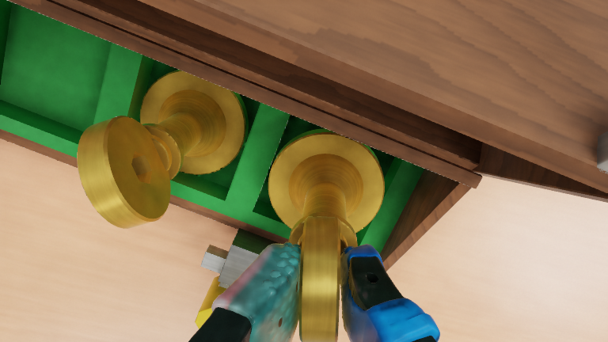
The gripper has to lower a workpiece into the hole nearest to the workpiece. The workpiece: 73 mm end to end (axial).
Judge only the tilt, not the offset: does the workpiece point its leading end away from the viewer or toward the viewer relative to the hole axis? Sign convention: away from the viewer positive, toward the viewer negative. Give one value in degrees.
-0.9

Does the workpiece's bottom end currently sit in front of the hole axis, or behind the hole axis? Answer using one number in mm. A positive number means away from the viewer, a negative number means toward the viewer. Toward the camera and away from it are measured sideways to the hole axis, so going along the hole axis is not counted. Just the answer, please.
-1.8

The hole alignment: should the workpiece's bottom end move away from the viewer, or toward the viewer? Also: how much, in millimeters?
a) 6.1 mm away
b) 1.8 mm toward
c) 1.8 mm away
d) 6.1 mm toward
c

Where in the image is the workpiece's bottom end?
[326, 182]

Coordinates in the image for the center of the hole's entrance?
[326, 183]

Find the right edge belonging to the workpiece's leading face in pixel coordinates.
[382, 185]

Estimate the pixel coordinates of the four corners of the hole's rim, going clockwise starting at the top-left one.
[292, 106], [407, 152], [356, 252], [251, 211]

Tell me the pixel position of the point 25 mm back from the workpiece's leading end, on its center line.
[324, 213]

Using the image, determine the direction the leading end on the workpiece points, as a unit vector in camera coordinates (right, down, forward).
[0.07, -0.34, 0.94]

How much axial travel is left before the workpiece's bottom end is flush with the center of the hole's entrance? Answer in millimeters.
4.2 mm

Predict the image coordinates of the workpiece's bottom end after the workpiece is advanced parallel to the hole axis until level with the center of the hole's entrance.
[326, 178]

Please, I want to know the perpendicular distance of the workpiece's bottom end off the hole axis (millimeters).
1.8 mm
